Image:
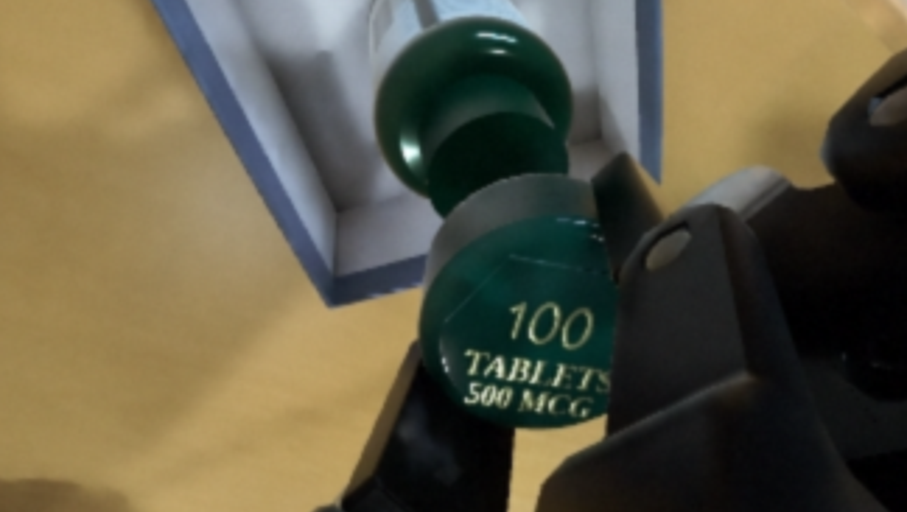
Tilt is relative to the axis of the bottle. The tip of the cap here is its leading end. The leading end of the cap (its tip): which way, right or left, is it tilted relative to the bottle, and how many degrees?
Right, 5°
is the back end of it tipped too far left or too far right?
left
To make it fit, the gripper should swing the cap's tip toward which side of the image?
Left
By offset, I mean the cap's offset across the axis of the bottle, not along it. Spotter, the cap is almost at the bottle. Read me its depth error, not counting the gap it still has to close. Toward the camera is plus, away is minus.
-4.1 mm
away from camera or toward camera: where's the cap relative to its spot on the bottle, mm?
away from camera, 4.1 mm
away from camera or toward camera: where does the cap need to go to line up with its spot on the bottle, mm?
toward camera, 4.1 mm
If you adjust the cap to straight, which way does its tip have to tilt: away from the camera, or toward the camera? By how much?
Toward the camera, 12 degrees
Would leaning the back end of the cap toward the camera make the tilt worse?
Yes
